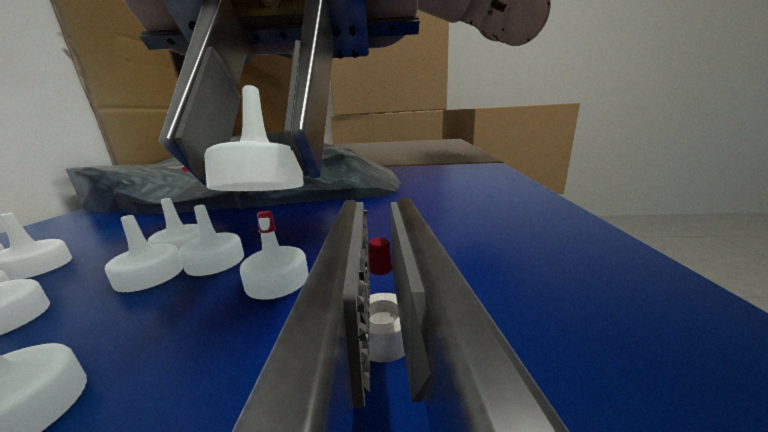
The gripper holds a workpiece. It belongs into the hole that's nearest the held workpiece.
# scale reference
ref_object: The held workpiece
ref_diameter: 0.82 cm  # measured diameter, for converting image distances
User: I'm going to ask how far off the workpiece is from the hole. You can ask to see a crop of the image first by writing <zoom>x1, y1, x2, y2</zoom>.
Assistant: <zoom>280, 190, 460, 370</zoom>
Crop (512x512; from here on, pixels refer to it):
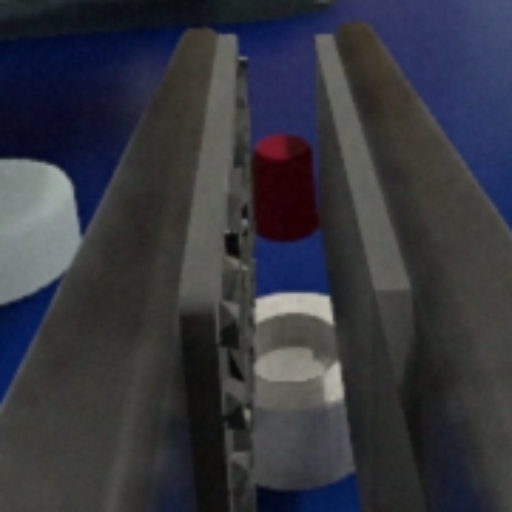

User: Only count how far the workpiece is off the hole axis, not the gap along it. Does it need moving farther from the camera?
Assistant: Yes.

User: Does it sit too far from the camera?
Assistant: No.

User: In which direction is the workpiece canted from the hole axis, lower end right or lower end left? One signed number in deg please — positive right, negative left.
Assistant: -1

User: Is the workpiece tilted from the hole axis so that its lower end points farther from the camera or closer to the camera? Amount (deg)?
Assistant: 2 deg farther
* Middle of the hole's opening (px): (291, 345)
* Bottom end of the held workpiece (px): (285, 222)
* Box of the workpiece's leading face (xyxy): [250, 204, 320, 242]
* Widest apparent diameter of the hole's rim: 103 px
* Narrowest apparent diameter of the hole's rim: 69 px
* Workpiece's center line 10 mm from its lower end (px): (282, 146)
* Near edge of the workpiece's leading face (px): (286, 242)
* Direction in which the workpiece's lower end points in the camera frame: [0.03, 0.93, 0.37]
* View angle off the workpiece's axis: 58 deg
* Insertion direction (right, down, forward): [0.05, 0.94, 0.35]
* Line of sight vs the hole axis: 51 deg
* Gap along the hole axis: 23 mm
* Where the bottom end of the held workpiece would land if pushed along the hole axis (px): (295, 379)
